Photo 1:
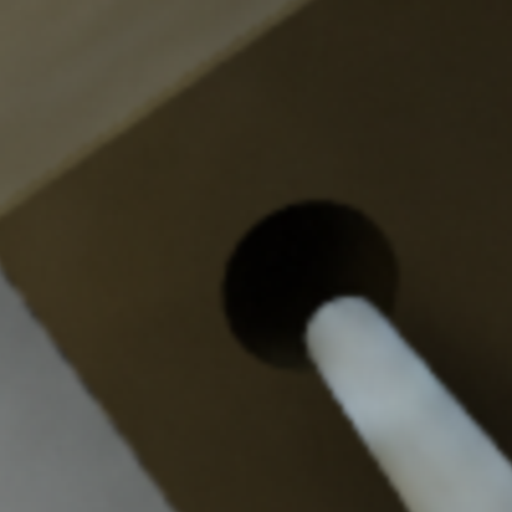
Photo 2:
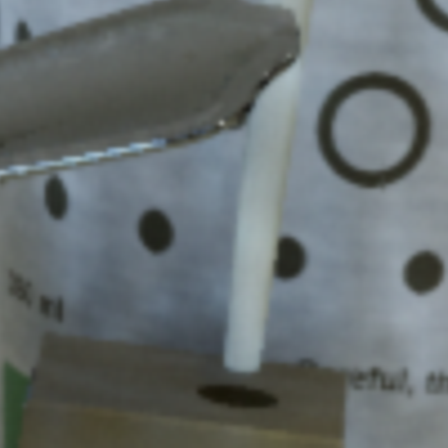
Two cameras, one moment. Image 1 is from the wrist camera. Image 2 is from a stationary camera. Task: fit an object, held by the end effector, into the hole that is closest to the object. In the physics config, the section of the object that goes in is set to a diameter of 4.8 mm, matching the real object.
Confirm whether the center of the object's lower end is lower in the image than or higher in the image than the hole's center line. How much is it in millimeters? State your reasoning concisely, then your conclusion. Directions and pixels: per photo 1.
Leading end at (342, 331), hole at (310, 286)
Gap along the axis ≈ 2.2 mm
Pushed straight in, it lands at (329, 313)
Its miss has a component of 29.3 px toward the bottom of the picture
Scale that way ≈ 22.81 px/mm
Offset = 29.3 / 22.81 = 1.3 mm
Final answer: 1.3 mm lower

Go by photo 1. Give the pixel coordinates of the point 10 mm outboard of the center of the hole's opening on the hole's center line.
(371, 370)

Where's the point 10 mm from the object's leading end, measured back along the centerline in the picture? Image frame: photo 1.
(406, 417)

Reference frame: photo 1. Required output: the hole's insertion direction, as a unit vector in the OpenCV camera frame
[-0.27, -0.29, 0.92]

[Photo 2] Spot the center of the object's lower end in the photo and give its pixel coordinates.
(240, 369)

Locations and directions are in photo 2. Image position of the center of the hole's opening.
(237, 396)

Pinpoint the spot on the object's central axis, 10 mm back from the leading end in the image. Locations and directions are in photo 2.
(253, 262)

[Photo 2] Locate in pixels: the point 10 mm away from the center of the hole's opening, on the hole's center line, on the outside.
(251, 290)

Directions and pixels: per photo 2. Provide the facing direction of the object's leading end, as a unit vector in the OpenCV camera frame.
[-0.11, 0.97, 0.23]

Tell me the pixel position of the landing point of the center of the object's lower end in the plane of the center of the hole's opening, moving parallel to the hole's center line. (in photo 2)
(237, 392)
